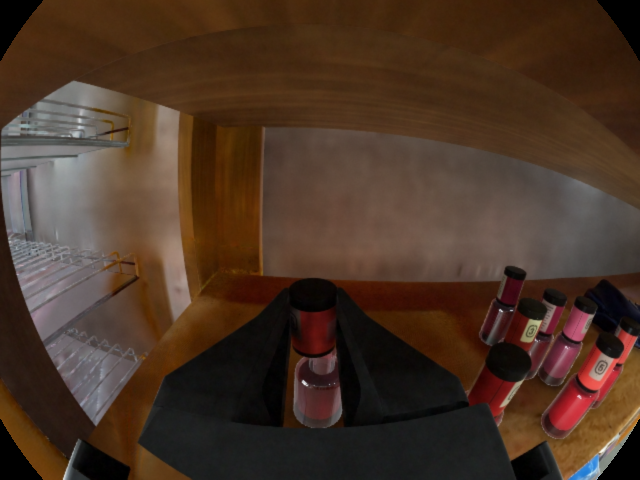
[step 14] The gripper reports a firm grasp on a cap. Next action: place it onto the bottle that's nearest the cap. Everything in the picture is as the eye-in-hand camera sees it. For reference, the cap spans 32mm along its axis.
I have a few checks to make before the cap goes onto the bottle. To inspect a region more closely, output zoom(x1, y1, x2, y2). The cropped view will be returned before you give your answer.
zoom(240, 260, 360, 380)
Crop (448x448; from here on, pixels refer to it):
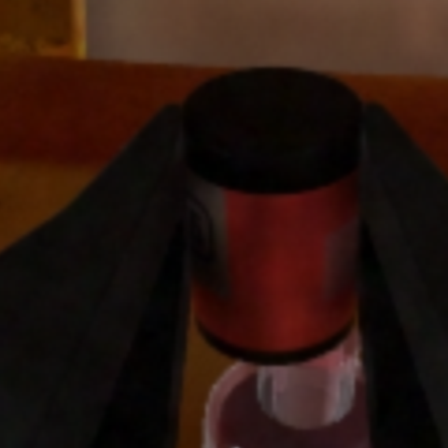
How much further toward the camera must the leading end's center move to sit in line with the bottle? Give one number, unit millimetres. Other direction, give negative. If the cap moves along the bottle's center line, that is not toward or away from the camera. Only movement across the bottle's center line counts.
2.3
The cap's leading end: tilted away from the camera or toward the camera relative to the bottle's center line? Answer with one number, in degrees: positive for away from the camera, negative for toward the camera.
1.6
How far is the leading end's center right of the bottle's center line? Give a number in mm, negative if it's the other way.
-5.0
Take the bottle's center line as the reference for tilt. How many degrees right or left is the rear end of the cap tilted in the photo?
3.0° left.
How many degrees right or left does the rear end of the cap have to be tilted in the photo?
3.0° right.
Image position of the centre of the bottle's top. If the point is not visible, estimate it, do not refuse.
(310, 336)
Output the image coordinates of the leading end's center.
(274, 310)
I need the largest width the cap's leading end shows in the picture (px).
162 px
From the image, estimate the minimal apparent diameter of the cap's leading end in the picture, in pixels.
104 px
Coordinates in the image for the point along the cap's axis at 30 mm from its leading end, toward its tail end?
(272, 117)
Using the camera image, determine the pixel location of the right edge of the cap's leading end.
(356, 312)
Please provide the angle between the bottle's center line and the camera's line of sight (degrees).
49.1°
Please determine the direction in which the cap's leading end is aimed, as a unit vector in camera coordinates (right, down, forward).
[0.00, 0.95, 0.30]
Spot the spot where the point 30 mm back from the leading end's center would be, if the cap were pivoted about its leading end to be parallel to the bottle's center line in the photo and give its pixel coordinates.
(286, 115)
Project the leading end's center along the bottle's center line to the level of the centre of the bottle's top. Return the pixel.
(274, 322)
